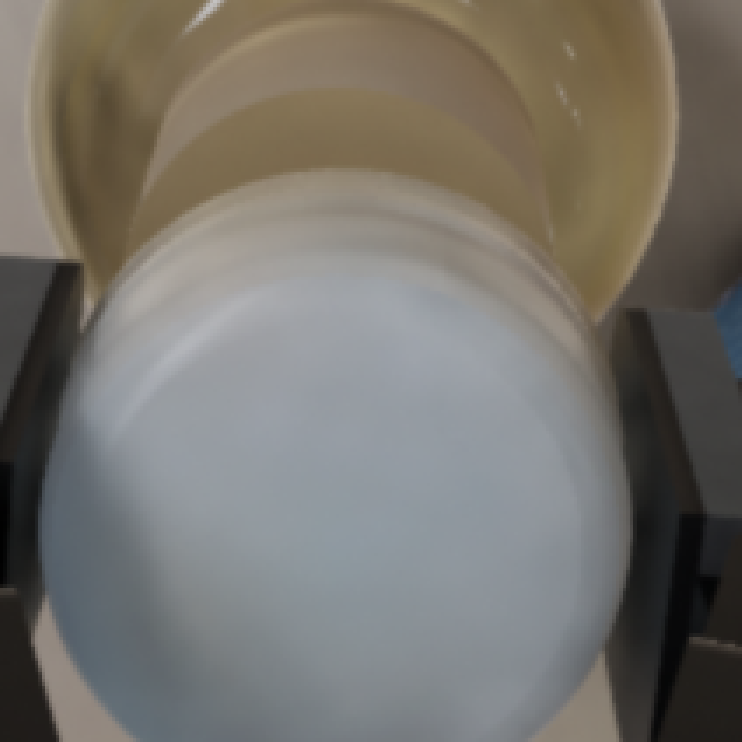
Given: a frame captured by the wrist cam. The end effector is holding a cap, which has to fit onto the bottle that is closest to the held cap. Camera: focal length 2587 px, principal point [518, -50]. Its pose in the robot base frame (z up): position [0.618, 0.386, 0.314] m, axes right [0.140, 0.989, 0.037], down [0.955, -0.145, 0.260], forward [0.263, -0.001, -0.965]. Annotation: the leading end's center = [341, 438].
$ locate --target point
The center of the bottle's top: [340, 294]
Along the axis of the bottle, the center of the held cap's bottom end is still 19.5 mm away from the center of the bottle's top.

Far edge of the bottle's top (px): [326, 494]
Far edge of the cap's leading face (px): [323, 699]
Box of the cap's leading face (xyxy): [60, 168, 617, 698]
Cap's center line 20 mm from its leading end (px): [337, 546]
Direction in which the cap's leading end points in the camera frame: [-0.05, -0.17, 0.98]
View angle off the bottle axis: 23°
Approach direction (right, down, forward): [-0.04, -0.26, 0.96]
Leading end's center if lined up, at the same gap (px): [332, 398]
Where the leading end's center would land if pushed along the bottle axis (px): [348, 331]
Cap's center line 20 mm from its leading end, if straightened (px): [332, 571]

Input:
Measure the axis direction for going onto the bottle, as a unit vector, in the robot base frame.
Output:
[0.00, 0.00, -1.00]

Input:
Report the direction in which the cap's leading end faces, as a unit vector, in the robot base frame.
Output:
[0.09, -0.03, -1.00]

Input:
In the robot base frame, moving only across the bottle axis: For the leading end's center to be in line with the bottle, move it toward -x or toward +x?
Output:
-x

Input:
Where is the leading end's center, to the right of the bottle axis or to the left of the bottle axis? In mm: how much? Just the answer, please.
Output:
Right, 0.8 mm

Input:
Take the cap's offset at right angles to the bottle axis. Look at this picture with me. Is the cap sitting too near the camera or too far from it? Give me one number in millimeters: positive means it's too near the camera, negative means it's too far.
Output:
-3.2 mm

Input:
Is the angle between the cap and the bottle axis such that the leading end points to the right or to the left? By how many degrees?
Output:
0°

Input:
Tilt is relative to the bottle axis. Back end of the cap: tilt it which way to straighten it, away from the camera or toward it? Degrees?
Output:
Away from the camera, 5°
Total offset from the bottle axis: 3.3 mm
